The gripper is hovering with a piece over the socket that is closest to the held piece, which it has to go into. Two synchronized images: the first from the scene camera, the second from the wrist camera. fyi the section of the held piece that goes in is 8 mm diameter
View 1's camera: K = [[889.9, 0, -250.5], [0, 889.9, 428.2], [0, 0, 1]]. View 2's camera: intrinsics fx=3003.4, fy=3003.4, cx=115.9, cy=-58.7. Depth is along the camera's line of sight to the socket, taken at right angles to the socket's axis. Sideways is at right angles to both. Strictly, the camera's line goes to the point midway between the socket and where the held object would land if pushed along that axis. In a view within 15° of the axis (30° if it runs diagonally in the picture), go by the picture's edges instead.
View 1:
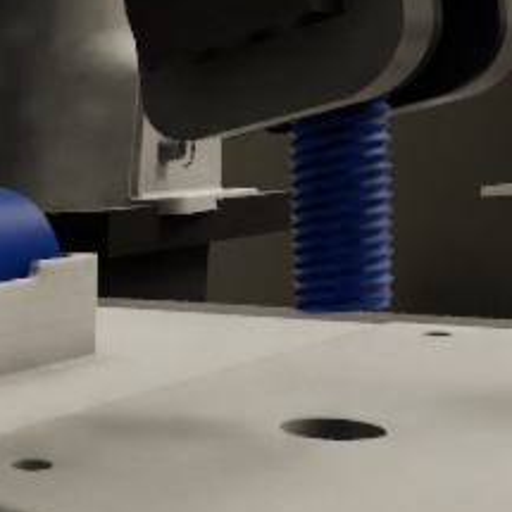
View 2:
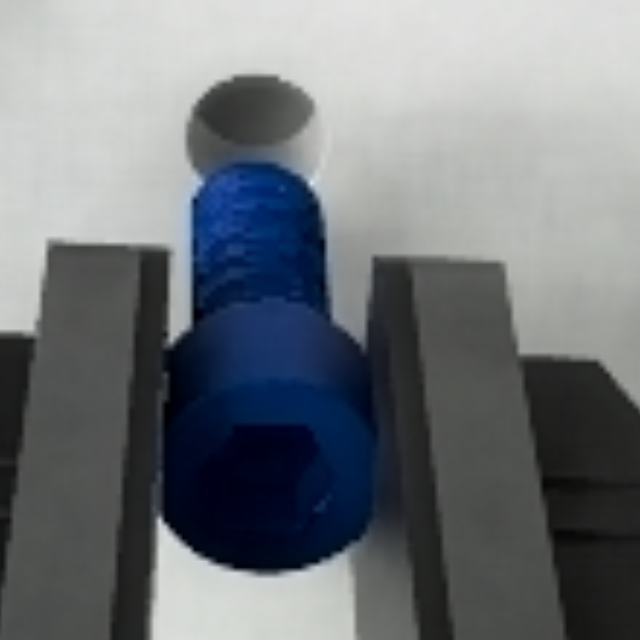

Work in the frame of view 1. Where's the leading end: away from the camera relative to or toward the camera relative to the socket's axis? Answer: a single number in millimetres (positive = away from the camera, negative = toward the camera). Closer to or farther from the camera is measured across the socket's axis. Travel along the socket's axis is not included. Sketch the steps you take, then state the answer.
View 1: leading end at (342, 308), socket at (330, 428)
View 2: leading end at (256, 215), socket at (256, 139)
Let g be the gap along the axis, d the offset away from view 1's camera, and s the offset to the right in view 1
s ≈ 0.0 mm
In view 1 it looks 11.6 mm out along the axis: 0.97 g + 0.24 d = 11.6
In view 2 it looks -0.1 mm across the axis (right is positive): -0.94 d - 0.34 s = -0.1
Solving: g = 11.9 mm, d = 0.1 mm
Final answer: 0.1
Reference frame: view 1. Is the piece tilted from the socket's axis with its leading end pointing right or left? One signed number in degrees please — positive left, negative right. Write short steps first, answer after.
Leading end at (342, 308)
10 mm back along its center line: (340, 202)
If it were straight, that would be at (352, 201)
The difference has a component of 12.0 px left
At about 12.74 px/mm, that's 12.0 / 12.74 = 0.9 mm
Its back end leans asin(0.9 / 10) = 5° that way, so its leading end points right
Final answer: -5
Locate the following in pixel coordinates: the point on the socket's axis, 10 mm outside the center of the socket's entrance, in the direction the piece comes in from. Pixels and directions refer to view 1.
(340, 328)
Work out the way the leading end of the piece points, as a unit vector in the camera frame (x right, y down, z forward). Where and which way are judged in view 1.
[0.14, 0.97, 0.18]
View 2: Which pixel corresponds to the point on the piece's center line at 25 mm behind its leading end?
(266, 445)
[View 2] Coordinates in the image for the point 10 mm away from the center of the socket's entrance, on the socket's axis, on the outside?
(257, 202)
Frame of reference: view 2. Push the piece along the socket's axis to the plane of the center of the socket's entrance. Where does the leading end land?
(255, 139)
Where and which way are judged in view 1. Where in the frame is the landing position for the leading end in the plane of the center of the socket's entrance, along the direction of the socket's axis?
(331, 427)
